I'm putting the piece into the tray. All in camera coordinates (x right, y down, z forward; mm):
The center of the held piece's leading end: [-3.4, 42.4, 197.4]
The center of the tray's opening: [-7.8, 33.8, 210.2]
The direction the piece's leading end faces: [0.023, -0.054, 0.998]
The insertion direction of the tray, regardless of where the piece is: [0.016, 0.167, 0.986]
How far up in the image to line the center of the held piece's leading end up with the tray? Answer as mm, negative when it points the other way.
10.7
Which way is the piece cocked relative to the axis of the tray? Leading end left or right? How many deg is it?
Right, 0.5 degrees
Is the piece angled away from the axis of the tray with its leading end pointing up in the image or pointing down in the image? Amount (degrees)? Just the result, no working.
Up, 12.7 degrees
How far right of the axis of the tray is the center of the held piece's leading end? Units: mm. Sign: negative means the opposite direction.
4.6
